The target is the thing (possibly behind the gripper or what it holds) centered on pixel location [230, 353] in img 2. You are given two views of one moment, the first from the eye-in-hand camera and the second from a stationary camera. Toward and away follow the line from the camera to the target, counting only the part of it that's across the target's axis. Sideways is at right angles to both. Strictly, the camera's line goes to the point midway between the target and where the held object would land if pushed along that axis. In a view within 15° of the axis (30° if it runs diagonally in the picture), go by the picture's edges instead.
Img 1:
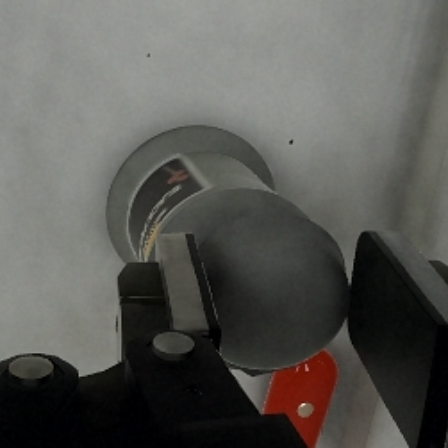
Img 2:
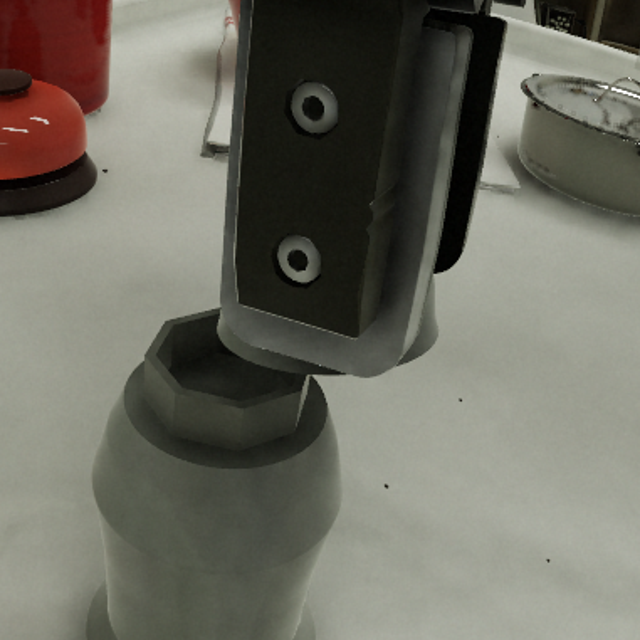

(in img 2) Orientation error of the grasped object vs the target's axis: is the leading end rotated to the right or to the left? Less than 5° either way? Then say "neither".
Right

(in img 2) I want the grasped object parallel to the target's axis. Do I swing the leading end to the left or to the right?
Left

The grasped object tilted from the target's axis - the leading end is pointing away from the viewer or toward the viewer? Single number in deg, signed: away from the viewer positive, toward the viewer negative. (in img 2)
-9
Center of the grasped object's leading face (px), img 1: (263, 283)
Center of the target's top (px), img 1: (267, 323)
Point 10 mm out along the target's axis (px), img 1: (283, 347)
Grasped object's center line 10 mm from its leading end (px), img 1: (273, 315)
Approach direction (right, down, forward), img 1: [-0.12, -0.37, 0.92]
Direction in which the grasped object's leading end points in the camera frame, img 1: [-0.02, -0.54, 0.84]
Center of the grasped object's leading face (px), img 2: (327, 324)
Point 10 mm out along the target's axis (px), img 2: (236, 292)
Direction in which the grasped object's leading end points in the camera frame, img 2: [0.05, 0.91, 0.42]
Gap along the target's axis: 7.3 mm
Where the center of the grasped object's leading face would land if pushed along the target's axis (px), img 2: (320, 367)
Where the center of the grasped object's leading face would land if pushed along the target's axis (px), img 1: (252, 267)

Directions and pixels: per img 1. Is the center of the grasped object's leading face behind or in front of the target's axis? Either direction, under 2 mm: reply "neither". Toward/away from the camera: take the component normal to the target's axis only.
In front

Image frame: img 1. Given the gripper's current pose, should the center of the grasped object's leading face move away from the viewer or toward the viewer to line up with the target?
Away
